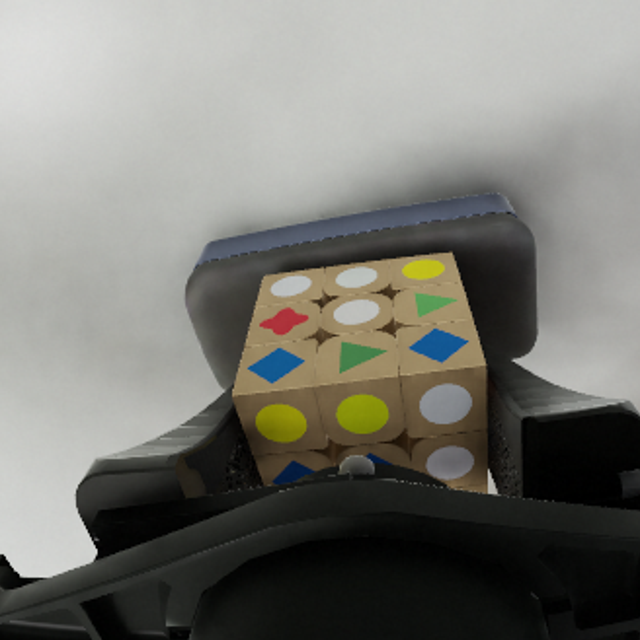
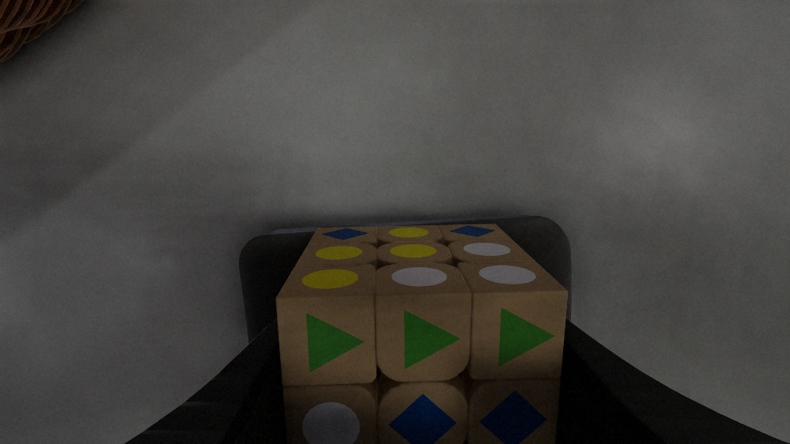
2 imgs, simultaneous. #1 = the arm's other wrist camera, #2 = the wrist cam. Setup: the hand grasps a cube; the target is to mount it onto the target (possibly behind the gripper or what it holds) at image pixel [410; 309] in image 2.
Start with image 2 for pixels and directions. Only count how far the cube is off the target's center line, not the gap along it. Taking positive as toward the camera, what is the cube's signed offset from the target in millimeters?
+2 mm
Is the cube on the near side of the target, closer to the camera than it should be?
Yes
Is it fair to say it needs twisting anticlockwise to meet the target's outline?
Yes
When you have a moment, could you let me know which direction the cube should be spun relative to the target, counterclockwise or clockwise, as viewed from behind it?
Counterclockwise
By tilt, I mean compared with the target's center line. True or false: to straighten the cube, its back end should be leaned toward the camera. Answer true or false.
true
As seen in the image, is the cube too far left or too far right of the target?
Too far left
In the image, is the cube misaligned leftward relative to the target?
Yes
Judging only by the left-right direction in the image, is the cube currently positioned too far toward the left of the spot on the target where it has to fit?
Yes
